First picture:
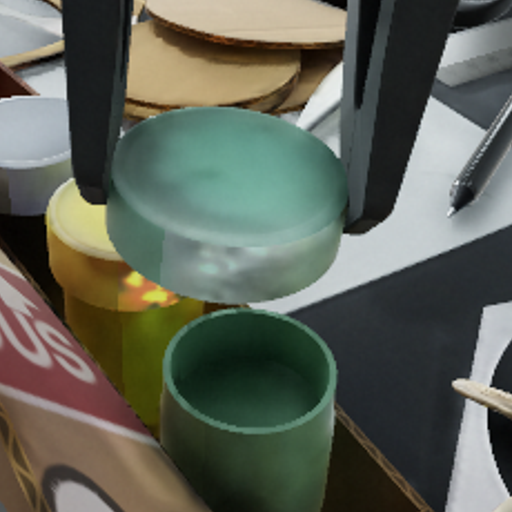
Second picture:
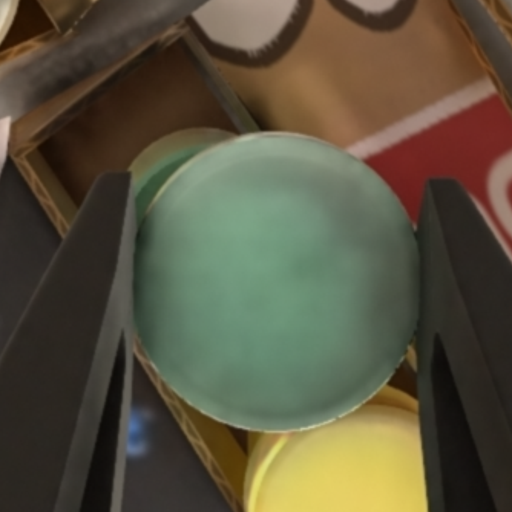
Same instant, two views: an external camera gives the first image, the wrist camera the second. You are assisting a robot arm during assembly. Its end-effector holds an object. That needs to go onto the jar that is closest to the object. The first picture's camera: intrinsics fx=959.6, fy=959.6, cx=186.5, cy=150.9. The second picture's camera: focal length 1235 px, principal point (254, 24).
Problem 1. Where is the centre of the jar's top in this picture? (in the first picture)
(249, 365)
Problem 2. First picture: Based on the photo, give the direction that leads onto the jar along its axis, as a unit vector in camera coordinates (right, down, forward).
[-0.01, 0.85, 0.53]
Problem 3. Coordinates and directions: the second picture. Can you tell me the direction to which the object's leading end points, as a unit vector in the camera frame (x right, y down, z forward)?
[-0.03, 0.05, 1.00]
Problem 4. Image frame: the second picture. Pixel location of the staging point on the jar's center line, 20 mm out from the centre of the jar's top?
(225, 268)
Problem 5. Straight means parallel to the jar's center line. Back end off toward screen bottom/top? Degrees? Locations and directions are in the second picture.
Toward screen top, 2°
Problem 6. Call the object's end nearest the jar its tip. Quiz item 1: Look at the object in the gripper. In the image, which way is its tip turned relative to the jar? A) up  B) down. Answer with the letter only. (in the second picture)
B
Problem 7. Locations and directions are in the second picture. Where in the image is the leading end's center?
(273, 270)
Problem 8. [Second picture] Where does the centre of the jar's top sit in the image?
(213, 240)
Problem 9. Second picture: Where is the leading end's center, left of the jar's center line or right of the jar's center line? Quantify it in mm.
4.8 mm right
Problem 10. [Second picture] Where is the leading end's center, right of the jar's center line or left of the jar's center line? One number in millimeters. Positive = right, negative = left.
4.8
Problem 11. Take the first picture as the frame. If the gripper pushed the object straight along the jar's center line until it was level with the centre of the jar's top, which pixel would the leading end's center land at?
(216, 368)
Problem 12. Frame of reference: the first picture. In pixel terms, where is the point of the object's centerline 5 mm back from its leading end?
(226, 193)
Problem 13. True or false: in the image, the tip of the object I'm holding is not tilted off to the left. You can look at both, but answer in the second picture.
True
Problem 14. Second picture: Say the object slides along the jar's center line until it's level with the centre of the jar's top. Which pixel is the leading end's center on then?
(250, 234)
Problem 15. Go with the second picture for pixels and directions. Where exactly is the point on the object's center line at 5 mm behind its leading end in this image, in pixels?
(275, 277)
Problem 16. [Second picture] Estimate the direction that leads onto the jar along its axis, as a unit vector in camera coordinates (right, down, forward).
[-0.10, 0.02, 0.99]
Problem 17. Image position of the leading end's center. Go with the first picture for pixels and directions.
(222, 223)
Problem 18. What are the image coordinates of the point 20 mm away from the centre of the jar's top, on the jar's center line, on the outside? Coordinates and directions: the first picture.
(257, 257)
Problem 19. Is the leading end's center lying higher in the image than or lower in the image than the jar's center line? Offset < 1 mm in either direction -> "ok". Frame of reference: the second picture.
ok
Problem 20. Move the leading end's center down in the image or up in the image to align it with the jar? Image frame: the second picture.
Down
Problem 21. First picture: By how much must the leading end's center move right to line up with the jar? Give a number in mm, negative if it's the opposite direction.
4.8
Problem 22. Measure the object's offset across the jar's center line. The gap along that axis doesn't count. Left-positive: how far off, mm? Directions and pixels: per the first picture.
4.8 mm
